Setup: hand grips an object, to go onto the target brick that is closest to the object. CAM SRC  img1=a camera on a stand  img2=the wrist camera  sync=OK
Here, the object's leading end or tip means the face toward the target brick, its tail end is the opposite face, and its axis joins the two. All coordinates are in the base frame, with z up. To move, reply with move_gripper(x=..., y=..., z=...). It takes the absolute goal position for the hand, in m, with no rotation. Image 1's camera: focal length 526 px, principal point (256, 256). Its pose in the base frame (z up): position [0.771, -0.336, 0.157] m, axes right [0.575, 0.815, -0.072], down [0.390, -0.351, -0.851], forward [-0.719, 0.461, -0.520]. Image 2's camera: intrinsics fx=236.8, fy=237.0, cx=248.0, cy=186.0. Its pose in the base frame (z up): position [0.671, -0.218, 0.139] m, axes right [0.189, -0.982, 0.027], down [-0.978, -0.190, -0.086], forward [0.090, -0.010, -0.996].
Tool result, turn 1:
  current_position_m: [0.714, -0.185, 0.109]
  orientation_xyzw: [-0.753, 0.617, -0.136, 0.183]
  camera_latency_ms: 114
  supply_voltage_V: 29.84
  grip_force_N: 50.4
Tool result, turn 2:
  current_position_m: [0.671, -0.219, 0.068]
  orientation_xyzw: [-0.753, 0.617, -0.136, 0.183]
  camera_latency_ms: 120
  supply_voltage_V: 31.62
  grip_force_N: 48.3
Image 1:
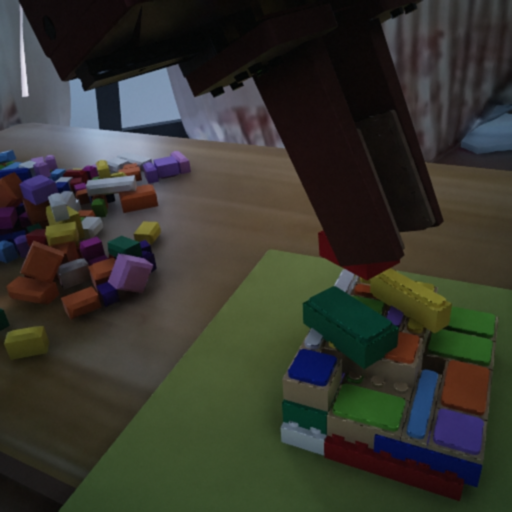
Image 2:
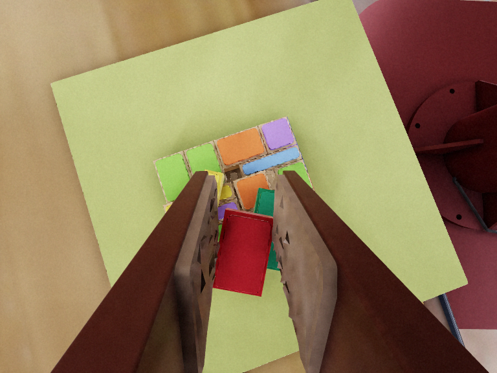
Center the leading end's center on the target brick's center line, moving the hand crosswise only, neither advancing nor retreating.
move_gripper(x=0.677, y=-0.229, z=0.068)

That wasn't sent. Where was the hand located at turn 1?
[0.714, -0.185, 0.109]

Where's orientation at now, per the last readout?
[-0.753, 0.617, -0.136, 0.183]

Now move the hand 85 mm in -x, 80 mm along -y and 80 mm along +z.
move_gripper(x=0.586, y=-0.299, z=0.148)
